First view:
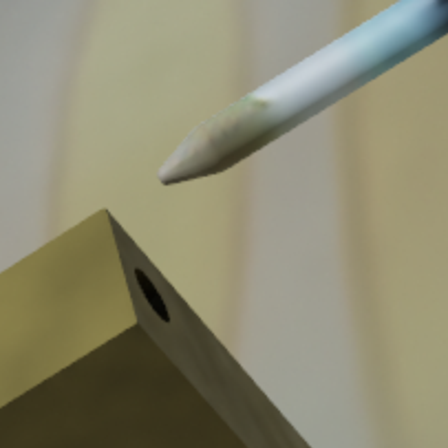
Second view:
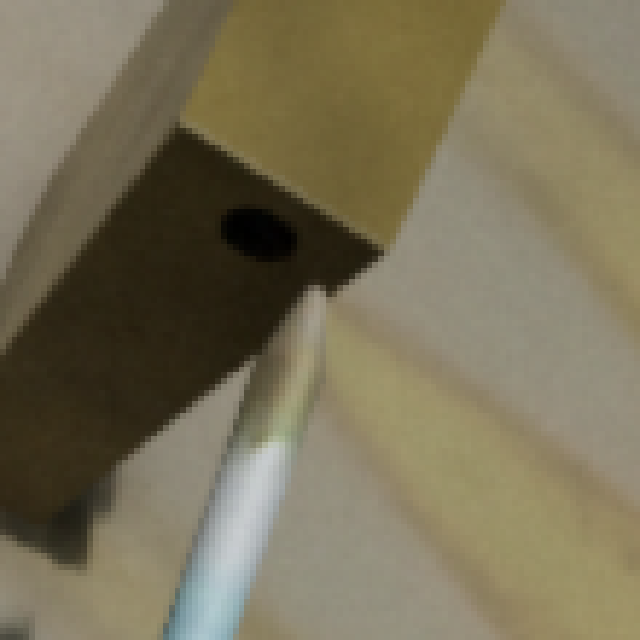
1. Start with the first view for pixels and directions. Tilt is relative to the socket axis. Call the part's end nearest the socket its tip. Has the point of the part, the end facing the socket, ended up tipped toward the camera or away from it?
Toward the camera
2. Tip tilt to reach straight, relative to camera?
12° away from the camera.
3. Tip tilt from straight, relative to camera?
12° toward the camera.
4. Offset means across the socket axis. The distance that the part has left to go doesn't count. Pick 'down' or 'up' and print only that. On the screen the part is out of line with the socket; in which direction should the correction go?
down
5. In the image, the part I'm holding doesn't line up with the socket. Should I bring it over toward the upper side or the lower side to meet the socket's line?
lower
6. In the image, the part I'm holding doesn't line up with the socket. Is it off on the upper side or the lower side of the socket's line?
upper
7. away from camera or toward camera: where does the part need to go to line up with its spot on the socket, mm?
away from camera, 2 mm
